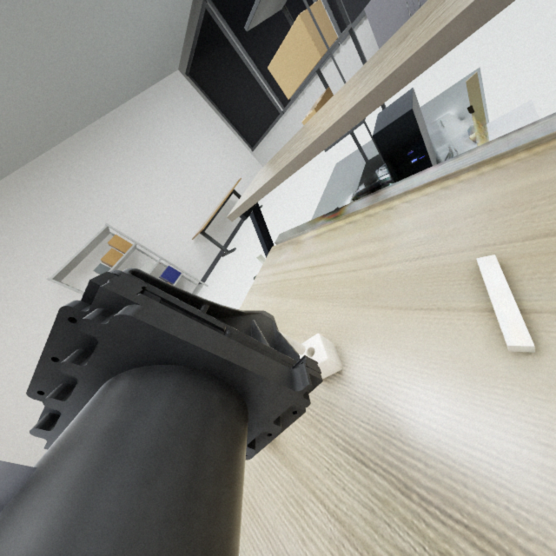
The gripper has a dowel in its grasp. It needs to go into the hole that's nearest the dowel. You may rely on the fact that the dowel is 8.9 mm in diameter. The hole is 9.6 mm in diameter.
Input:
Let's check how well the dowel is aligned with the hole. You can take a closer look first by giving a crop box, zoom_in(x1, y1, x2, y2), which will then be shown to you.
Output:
zoom_in(260, 290, 360, 390)
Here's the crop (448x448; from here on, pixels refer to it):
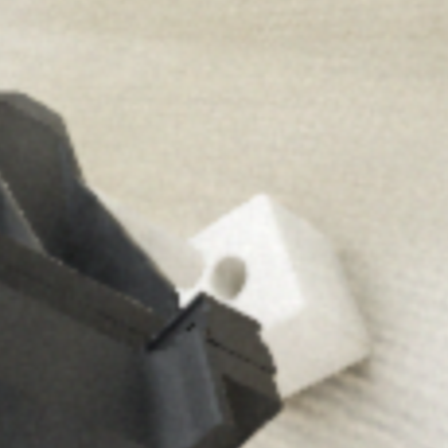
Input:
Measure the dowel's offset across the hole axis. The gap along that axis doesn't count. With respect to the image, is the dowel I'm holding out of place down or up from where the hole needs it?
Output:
down
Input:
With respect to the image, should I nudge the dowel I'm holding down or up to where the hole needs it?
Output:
up
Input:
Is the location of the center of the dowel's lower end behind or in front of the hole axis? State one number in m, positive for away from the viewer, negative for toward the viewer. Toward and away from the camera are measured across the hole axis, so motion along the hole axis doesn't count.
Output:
-0.0030
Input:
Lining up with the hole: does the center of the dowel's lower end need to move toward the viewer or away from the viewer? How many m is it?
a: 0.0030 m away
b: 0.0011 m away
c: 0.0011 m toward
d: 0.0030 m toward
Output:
a
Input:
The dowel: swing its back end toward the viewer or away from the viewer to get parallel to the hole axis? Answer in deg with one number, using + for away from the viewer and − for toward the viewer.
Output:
-14
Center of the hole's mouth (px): [227, 276]
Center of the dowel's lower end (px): [192, 271]
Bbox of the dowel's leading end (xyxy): [178, 250, 206, 292]
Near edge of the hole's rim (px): [243, 286]
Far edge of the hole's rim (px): [211, 267]
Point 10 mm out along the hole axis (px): [198, 259]
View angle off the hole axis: 42°
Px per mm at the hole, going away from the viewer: 3.6
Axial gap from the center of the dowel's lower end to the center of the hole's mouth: 0.0135 m
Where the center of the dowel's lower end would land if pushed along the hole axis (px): [230, 293]
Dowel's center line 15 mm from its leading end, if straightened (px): [145, 243]
